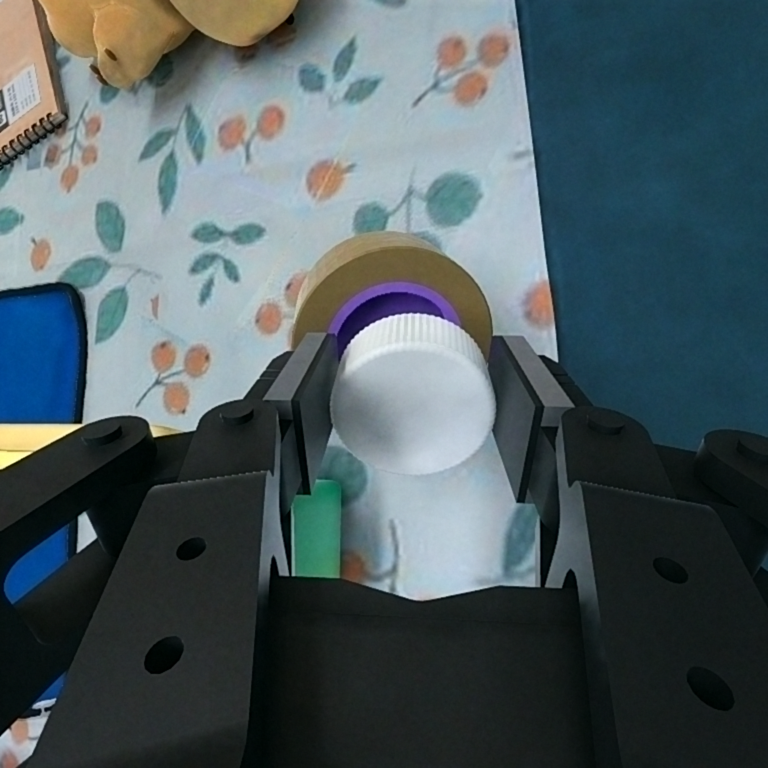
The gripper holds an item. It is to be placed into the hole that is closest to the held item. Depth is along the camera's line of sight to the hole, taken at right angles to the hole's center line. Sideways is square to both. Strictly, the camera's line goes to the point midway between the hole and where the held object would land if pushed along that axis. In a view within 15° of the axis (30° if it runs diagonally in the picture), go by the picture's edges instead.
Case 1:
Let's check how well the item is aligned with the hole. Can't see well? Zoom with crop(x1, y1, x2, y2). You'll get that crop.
crop(290, 190, 550, 450)
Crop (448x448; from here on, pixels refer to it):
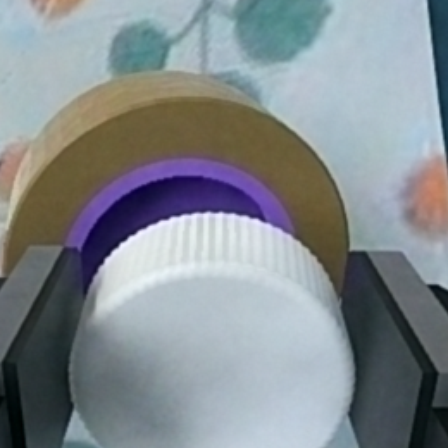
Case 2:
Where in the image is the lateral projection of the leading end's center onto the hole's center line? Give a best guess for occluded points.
(210, 350)
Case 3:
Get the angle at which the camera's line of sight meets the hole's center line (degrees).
27°
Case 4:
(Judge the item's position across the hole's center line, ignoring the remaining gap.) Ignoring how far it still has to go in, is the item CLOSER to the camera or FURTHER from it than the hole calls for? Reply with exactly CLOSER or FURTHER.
CLOSER
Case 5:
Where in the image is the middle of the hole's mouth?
(181, 278)
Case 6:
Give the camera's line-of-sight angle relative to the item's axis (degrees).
33°
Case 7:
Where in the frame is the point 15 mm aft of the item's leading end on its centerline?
(209, 387)
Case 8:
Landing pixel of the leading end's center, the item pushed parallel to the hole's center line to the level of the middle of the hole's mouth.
(181, 261)
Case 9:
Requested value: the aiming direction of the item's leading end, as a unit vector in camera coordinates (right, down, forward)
[0.06, -0.54, 0.84]
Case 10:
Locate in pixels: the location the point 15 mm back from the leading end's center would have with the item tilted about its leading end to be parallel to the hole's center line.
(231, 382)
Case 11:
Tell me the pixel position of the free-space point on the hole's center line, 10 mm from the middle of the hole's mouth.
(190, 301)
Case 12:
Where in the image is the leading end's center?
(209, 330)
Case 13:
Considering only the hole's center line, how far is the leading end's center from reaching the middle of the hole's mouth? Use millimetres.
27.9 mm
